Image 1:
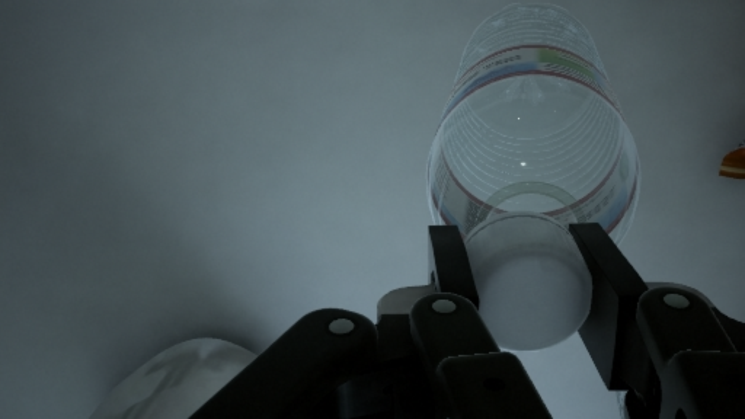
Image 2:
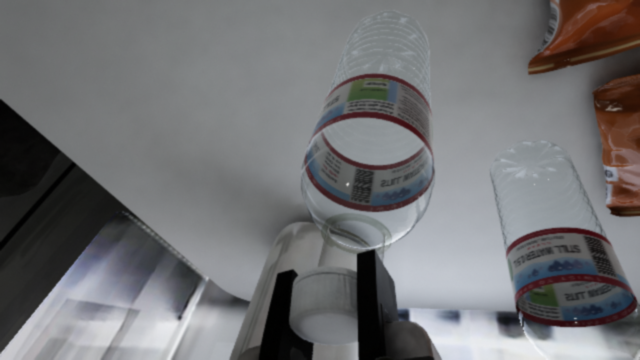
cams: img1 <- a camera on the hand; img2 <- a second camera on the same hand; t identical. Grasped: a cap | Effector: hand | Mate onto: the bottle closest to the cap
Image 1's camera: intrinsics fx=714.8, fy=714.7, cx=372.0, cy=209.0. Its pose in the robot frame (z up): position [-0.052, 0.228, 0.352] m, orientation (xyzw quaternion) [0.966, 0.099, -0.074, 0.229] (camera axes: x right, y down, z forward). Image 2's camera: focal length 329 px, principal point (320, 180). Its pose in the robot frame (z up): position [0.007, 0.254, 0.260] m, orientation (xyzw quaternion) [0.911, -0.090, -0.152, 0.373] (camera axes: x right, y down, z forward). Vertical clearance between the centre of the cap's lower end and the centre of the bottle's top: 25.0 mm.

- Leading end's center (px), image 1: (516, 266)
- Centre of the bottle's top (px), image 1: (530, 235)
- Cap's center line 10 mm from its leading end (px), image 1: (524, 289)
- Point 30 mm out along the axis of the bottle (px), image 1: (531, 296)
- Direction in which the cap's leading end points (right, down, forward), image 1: [0.01, -0.42, 0.91]
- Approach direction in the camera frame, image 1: [0.19, -0.43, 0.88]
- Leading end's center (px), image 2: (331, 288)
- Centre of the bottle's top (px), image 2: (355, 238)
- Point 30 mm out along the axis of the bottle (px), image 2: (343, 307)
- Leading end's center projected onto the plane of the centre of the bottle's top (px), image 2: (342, 233)
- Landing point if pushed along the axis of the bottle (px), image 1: (517, 218)
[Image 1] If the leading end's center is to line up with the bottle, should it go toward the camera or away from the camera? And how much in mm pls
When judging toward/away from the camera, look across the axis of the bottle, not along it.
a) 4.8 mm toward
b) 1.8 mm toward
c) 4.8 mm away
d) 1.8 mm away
c
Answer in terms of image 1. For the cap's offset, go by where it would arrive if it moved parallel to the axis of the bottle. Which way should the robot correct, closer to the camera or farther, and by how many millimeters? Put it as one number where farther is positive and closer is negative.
+4.8 mm
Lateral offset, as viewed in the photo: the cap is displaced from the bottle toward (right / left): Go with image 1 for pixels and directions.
Left
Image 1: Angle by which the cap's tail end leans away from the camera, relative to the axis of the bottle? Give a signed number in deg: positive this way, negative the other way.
0
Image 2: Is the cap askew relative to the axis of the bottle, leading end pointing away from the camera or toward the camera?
Away
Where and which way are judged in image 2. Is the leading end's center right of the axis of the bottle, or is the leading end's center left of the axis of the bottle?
Left
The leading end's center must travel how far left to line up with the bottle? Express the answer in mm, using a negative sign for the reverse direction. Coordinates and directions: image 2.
-5.5
